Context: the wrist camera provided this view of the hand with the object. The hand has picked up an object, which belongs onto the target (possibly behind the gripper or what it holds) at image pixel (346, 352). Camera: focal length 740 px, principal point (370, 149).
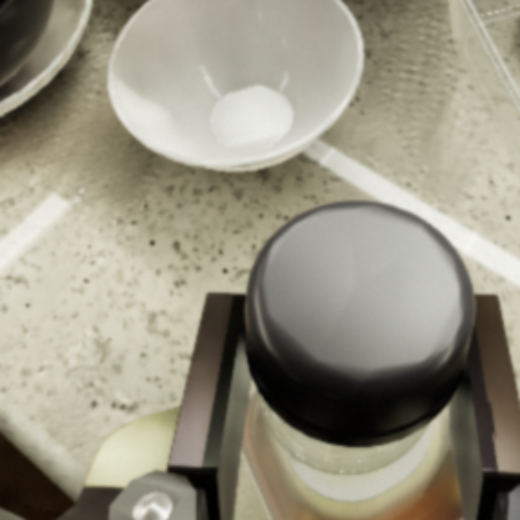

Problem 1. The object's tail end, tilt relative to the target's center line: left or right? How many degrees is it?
right, 6.5°
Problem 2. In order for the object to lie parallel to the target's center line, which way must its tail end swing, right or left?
left
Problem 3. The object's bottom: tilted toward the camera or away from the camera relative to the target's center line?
toward
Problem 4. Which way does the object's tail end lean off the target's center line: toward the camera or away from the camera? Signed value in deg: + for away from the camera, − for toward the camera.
11.3
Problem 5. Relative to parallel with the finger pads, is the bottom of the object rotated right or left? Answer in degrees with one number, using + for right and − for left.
-1.2
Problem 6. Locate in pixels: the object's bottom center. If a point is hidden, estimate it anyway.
(356, 334)
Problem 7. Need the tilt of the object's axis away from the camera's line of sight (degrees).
30.3°
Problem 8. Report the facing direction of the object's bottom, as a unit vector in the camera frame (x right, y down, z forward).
[-0.06, 0.70, 0.71]
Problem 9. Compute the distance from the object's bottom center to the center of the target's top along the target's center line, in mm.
10 mm
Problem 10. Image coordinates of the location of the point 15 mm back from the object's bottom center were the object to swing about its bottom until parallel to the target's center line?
(352, 305)
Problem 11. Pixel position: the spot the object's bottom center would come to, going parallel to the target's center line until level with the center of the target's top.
(358, 351)
